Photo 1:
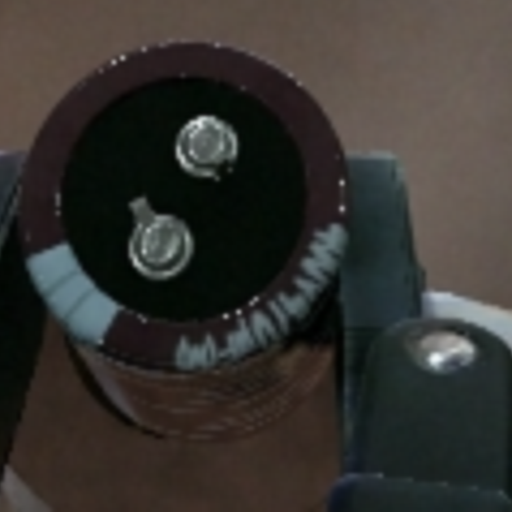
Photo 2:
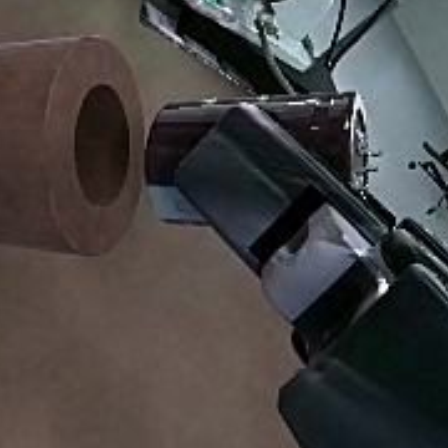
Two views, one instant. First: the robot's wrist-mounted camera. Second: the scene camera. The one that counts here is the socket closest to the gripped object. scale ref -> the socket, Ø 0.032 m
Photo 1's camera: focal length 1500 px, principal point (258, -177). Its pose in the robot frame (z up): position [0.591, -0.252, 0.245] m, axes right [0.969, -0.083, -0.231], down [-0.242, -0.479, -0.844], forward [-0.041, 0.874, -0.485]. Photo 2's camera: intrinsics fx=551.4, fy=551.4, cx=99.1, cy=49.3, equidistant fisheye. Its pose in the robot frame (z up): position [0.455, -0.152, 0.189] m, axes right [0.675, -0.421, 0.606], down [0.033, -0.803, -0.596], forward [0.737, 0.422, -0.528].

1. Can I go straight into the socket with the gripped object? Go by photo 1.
No. Tilt the gripped object's tail end 8 deg right, pivoting on its leading end. Shift the gripped object 1 mm left and 4 mm up in the image. Then slide it straight in.
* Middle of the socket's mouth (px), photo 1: (188, 307)
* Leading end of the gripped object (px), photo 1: (211, 306)
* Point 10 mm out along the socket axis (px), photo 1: (194, 287)
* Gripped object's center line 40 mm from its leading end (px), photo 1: (187, 210)
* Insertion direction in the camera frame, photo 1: [-0.12, 0.52, 0.85]
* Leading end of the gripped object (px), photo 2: (173, 163)
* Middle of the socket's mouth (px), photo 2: (104, 146)
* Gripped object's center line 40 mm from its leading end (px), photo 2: (336, 162)
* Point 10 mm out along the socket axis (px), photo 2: (140, 146)
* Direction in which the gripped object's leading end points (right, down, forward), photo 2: [-0.82, 0.09, 0.57]
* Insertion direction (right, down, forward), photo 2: [-0.89, 0.08, 0.44]
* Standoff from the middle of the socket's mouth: 18 mm
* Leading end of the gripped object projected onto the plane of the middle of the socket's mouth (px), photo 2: (106, 162)
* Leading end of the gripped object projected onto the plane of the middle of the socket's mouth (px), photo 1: (197, 341)
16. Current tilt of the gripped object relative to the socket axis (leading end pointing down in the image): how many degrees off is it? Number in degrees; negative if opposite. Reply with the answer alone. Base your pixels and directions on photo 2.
-1
